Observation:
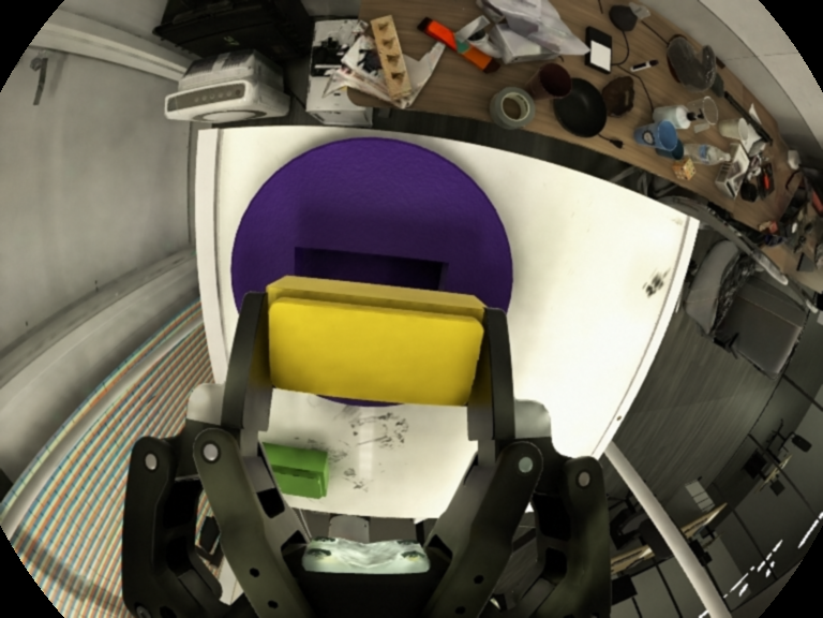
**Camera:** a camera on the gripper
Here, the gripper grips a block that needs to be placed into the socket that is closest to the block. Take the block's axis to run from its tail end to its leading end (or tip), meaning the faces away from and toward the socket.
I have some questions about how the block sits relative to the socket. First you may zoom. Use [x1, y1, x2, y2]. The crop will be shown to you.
[230, 190, 550, 510]
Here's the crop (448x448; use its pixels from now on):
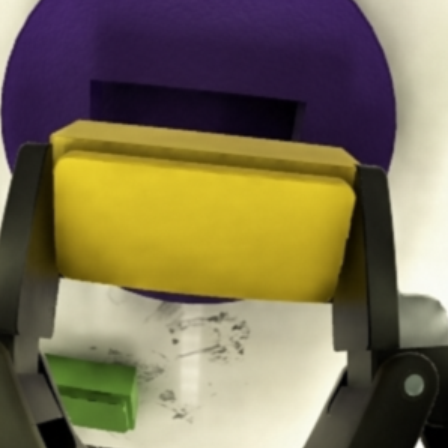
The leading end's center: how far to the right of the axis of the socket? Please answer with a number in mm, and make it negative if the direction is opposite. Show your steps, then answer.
Leading end at [203, 197], socket at [192, 143]
Gap along the axis ≈ 34.9 mm
Pushed straight in, it lands at [209, 145]
Its miss has a component of 16.7 px to the right
Scale that way ≈ 3.19 px/mm
Offset = 16.7 / 3.19 = 5.2 mm
Answer: 5.2
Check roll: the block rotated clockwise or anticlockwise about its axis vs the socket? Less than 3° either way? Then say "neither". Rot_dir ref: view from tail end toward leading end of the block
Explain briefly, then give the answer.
Across its leading end, its midline runs from [76, 183] to [331, 209]
Matched to the socket, that would run from [76, 183] to [331, 209]
So it's rolled about 0°
Answer: neither
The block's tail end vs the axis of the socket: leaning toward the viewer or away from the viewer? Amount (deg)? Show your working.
If it were straight, the block would be seen about 28° from end-on
It's seen about 19° from end-on
Its tail end leans 28 - 19 = 9° toward the viewer, so its leading end points away from the viewer
Answer: Toward, 9°
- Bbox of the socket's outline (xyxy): [90, 79, 306, 202]
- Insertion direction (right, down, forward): [-0.05, -0.40, 0.91]
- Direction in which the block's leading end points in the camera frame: [-0.07, -0.26, 0.96]
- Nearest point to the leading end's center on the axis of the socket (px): [182, 194]
